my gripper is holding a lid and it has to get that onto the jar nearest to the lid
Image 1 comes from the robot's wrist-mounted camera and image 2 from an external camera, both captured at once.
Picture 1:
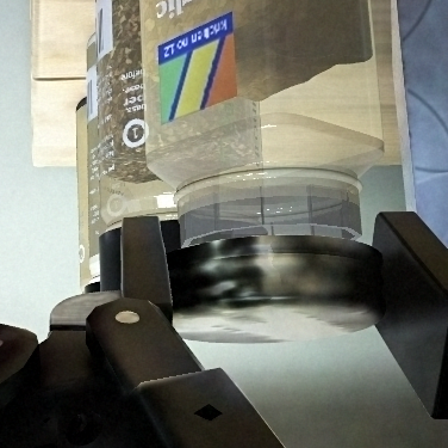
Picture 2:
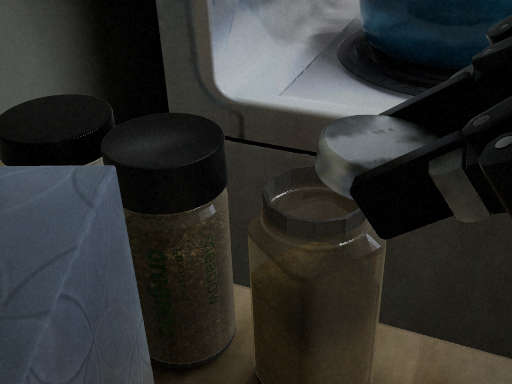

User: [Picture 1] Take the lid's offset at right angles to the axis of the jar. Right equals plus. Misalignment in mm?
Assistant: -1.5 mm

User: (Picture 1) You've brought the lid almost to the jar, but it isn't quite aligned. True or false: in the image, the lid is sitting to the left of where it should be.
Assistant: True

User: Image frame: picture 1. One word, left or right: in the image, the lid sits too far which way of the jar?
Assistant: left

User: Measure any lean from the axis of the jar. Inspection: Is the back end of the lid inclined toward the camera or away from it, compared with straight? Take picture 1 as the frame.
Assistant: The back end is inclined 5.1° toward the camera.

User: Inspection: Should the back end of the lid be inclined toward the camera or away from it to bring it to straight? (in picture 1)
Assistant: The back end should be inclined 5.1° away from the camera.

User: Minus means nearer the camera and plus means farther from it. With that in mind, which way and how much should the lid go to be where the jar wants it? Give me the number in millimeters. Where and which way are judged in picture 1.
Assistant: +20.9 mm
